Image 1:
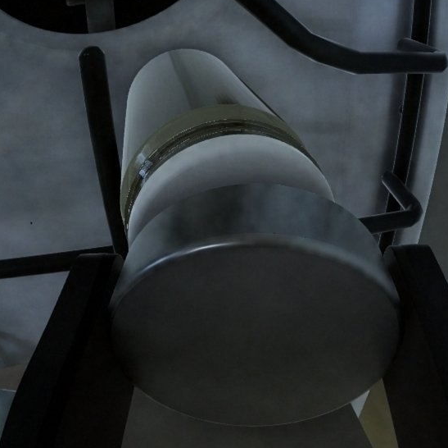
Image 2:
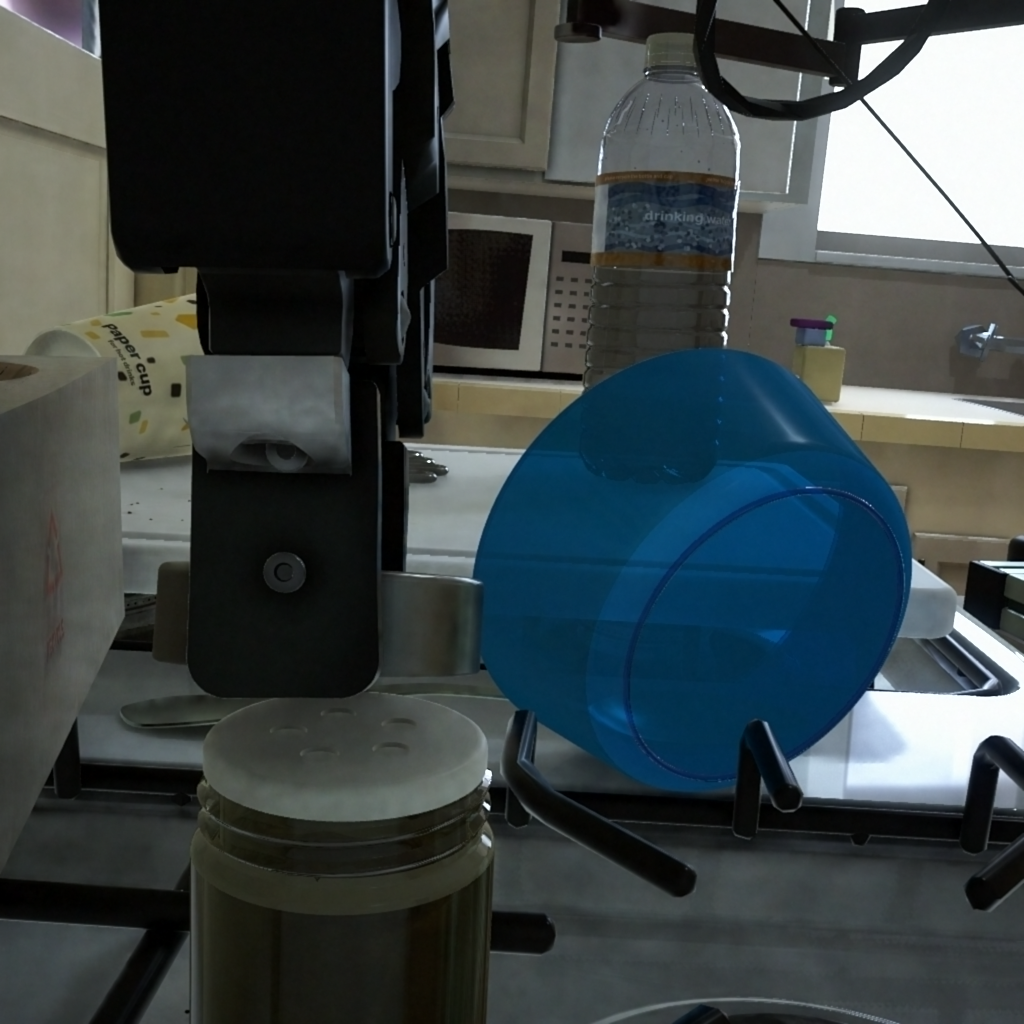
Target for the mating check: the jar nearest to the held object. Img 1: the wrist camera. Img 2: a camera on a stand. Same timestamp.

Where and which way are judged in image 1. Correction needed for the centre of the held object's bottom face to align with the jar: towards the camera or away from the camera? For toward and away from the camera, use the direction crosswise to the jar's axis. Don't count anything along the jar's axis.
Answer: Towards

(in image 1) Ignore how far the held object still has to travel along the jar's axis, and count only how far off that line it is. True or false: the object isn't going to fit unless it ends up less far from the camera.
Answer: True

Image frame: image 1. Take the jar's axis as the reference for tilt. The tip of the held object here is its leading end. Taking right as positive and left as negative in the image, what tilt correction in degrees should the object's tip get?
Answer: -14°

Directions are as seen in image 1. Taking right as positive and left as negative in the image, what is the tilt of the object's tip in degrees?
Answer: 14°
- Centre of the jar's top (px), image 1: (238, 245)
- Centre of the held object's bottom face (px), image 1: (254, 298)
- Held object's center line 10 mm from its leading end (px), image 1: (255, 344)
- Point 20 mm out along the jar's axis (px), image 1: (271, 326)
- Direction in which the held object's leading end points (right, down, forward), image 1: [0.01, -0.51, 0.86]
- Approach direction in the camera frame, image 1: [-0.25, -0.49, 0.83]
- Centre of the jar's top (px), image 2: (347, 733)
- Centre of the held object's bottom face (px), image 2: (318, 666)
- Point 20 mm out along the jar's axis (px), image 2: (351, 594)
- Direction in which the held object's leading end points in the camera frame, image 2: [-0.05, 1.00, -0.08]
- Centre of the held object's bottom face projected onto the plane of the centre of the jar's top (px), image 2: (317, 732)
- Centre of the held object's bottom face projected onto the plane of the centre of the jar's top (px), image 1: (240, 263)
